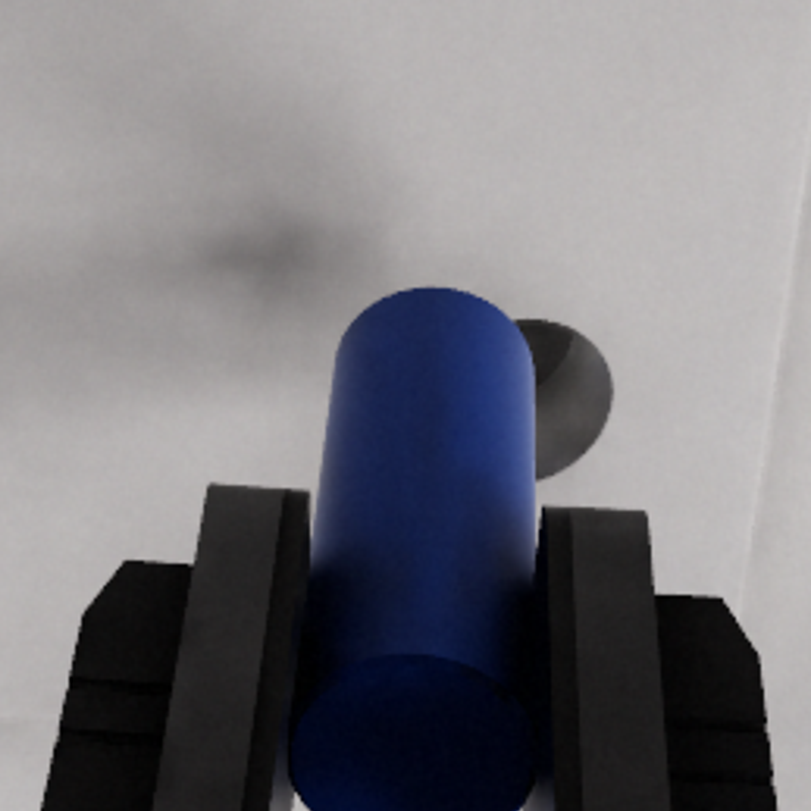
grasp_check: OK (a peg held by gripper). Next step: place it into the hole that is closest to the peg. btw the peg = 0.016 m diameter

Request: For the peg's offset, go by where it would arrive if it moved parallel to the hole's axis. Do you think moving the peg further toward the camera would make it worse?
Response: Yes

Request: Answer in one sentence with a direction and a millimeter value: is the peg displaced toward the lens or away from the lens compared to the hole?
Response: It is displaced 13.8 mm toward the lens.

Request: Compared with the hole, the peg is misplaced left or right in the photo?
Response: Left

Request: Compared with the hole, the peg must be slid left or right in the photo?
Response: Right

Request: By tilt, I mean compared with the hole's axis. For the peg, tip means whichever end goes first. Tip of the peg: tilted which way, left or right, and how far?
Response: 11.3° to the right

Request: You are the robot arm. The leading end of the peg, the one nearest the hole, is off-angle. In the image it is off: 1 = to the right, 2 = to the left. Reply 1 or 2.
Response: 1

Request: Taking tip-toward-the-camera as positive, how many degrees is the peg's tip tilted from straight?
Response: -4.7 degrees
